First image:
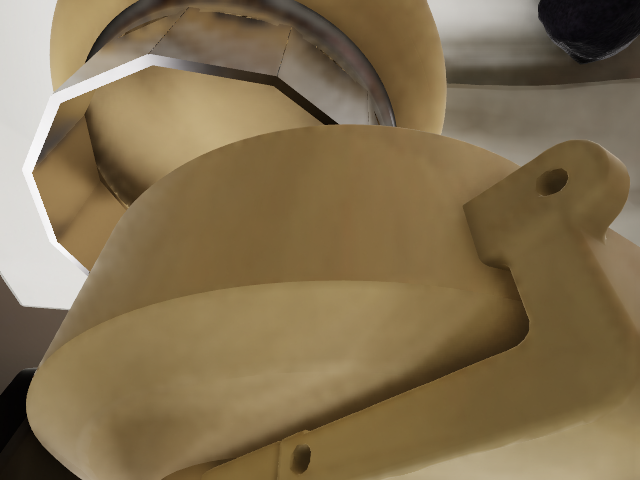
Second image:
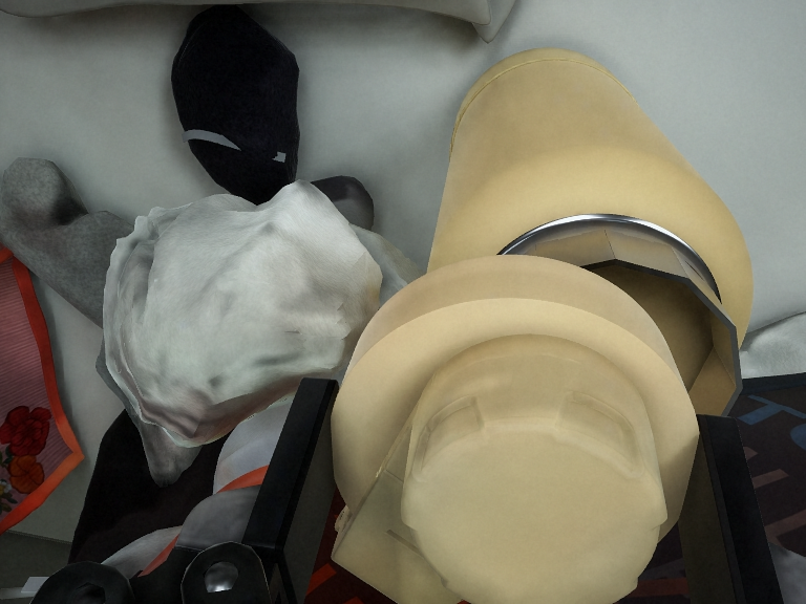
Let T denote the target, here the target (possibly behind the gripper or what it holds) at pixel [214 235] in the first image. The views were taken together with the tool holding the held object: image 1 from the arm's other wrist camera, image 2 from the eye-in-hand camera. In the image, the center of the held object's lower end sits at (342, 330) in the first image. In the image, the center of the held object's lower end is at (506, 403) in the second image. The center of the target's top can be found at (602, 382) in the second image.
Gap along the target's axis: 17 mm
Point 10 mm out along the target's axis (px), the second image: (608, 407)
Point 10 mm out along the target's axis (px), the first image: (200, 278)
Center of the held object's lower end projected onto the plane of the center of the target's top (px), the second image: (506, 361)
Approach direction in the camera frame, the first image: [0.06, -0.69, 0.72]
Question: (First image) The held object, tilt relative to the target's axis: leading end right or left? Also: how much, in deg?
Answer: Left, 0.9°
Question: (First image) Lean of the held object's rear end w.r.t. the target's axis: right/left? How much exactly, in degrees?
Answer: Right, 0.9°
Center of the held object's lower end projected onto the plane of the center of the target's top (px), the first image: (344, 250)
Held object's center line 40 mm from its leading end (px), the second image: (506, 543)
